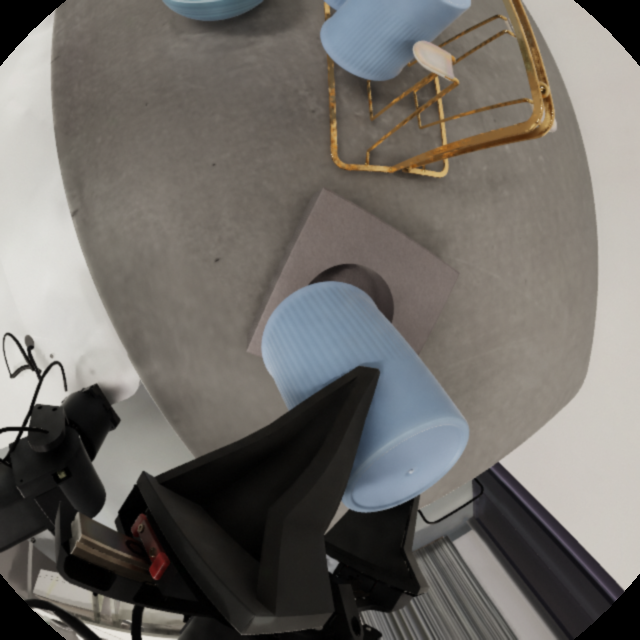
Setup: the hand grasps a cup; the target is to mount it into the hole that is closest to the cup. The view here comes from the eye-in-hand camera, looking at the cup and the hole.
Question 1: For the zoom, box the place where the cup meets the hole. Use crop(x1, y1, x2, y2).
crop(140, 210, 470, 540)
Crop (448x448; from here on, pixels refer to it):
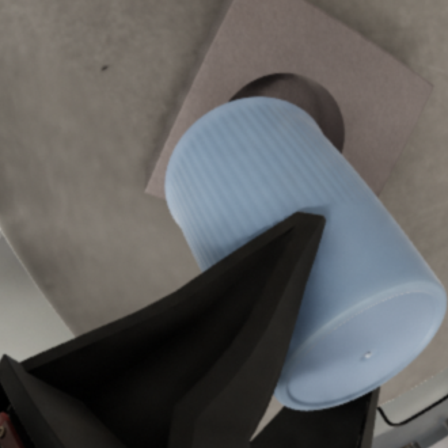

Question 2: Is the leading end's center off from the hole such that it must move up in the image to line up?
yes

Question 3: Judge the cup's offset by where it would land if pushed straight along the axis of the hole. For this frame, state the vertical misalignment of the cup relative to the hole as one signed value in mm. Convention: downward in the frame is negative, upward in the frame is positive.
-4 mm

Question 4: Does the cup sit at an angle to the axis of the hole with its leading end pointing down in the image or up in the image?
up

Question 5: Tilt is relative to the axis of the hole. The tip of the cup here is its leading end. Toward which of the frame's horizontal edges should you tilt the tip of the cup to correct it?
Toward the bottom edge

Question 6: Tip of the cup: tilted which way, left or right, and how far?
4° to the left

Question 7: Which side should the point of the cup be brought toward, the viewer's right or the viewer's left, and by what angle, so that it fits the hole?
The viewer's right, 4°

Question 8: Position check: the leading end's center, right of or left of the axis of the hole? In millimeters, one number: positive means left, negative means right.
+31

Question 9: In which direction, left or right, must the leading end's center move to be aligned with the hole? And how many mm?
31 mm right

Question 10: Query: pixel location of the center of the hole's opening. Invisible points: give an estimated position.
[282, 142]

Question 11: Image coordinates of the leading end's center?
[250, 179]

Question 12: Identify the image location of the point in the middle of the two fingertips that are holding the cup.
[346, 275]

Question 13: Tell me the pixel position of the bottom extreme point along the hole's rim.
[280, 205]

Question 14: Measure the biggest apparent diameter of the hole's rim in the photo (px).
138

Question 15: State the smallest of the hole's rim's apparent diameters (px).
125

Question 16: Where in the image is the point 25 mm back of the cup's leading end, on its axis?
[268, 206]

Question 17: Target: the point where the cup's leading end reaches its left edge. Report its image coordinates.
[164, 189]

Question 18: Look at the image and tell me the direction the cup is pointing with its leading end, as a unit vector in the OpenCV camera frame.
[-0.29, -0.40, 0.87]

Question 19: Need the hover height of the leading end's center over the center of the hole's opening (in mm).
44

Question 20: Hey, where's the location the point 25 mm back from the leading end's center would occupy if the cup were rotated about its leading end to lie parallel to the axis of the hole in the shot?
[264, 200]

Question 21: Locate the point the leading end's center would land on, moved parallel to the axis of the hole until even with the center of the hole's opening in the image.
[233, 152]
